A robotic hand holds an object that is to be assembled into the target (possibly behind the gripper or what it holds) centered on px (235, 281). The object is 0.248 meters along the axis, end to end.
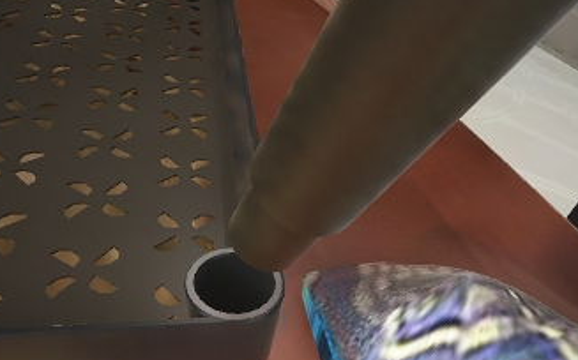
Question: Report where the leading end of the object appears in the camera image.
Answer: (265,237)
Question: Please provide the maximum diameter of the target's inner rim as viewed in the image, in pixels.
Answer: 78 px
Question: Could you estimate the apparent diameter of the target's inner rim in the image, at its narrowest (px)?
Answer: 58 px
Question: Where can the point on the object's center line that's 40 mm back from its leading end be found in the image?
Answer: (393,71)
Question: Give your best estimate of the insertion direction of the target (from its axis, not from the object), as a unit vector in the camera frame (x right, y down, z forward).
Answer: [-0.21, 0.66, 0.73]
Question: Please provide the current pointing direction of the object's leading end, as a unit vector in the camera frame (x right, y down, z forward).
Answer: [-0.46, 0.38, 0.80]
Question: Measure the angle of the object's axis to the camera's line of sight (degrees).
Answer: 33 degrees
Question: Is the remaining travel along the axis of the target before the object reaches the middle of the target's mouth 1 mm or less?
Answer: No
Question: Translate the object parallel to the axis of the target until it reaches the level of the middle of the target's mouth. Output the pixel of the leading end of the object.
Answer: (261,273)
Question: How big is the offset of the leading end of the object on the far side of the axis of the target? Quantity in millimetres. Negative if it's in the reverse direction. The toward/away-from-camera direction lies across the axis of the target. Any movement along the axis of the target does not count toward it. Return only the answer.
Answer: 2.5
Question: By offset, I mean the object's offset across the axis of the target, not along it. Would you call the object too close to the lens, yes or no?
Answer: No
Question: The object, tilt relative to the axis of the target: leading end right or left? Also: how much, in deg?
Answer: Left, 15 degrees
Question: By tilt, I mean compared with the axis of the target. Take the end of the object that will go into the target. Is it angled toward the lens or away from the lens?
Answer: Away from the lens
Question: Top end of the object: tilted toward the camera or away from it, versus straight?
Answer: Toward
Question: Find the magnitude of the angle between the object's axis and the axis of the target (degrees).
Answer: 22 degrees
